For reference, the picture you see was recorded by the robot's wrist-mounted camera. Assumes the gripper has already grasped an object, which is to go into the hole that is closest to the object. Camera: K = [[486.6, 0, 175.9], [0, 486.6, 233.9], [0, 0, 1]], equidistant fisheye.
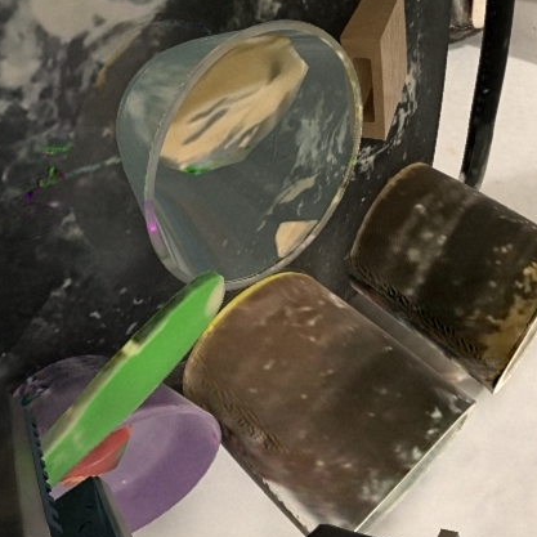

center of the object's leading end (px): [221, 283]
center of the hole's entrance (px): [364, 91]
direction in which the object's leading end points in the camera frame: [0.65, -0.62, 0.44]
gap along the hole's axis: 116 mm
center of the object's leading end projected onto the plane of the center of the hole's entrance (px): [338, 74]
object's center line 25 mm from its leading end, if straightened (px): [178, 354]
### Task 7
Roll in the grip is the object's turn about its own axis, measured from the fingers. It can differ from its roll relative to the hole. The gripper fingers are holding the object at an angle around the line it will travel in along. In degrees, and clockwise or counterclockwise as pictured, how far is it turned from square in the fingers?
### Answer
36 degrees, clockwise
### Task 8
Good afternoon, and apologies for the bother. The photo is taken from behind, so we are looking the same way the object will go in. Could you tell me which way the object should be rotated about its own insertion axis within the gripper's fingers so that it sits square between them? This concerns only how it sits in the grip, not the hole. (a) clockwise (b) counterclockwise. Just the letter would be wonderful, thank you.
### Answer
b
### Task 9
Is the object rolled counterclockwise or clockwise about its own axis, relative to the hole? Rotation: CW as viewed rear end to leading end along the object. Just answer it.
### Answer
clockwise
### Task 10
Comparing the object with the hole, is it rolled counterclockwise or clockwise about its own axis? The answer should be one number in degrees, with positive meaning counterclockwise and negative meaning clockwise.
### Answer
-12
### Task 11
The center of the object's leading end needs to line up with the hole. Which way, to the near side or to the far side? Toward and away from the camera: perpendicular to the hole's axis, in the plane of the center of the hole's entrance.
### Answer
far side
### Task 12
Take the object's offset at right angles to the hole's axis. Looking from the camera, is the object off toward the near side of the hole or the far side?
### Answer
Near side
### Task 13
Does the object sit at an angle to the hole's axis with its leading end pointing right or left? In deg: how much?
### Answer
11 deg right
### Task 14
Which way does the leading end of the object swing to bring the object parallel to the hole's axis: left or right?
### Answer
left
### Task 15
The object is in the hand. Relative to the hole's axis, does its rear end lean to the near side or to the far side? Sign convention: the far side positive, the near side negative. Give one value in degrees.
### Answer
0
